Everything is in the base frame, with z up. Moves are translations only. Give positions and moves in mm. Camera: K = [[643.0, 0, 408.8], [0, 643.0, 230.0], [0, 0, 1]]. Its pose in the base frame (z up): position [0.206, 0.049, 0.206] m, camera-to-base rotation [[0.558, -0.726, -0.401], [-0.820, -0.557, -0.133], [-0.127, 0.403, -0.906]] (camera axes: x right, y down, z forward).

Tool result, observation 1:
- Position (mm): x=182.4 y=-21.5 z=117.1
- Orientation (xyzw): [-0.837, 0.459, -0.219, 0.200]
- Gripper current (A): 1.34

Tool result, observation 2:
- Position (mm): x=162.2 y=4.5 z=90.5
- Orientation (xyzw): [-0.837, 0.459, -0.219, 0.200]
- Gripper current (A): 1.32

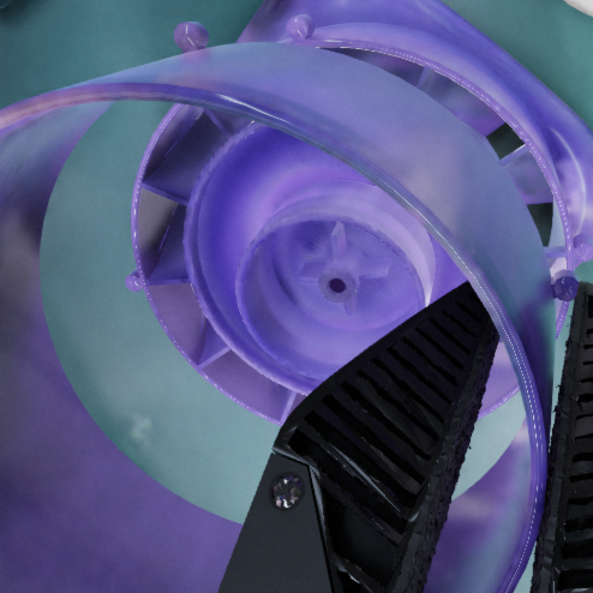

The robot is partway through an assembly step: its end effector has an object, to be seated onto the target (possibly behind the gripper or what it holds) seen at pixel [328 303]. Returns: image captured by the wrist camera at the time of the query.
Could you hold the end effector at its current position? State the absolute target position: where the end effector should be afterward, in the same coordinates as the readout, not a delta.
x=162.2 y=4.5 z=90.5
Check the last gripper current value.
1.32 A
